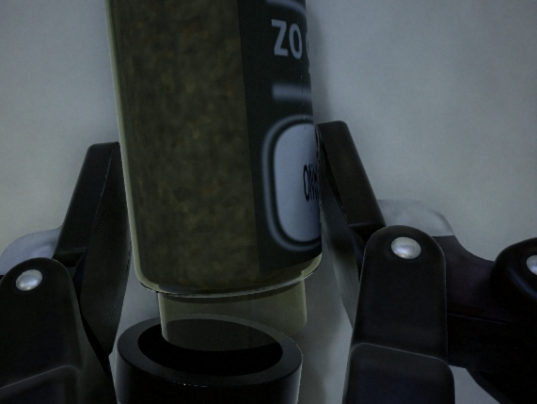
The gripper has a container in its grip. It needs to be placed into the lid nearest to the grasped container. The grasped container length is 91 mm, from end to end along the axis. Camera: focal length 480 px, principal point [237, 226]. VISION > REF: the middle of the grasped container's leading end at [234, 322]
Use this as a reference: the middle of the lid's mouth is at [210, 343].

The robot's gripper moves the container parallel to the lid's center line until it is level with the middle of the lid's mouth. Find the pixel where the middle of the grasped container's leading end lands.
[232, 346]

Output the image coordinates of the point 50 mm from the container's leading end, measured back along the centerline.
[214, 110]

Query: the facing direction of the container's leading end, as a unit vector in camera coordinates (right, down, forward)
[0.09, 0.99, 0.13]

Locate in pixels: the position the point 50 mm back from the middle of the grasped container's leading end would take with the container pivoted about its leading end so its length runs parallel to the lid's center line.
[255, 110]

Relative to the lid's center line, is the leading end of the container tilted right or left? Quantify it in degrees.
Right, 10.5 degrees

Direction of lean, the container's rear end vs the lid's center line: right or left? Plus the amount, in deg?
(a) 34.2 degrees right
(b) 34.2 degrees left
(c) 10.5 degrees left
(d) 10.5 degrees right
c

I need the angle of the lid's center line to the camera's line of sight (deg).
68.2 degrees

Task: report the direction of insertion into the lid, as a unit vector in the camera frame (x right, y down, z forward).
[-0.09, 0.99, 0.14]

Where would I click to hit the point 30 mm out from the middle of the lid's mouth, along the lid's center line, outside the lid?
[222, 221]

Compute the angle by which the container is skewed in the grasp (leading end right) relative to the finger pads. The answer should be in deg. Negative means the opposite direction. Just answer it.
-0.4
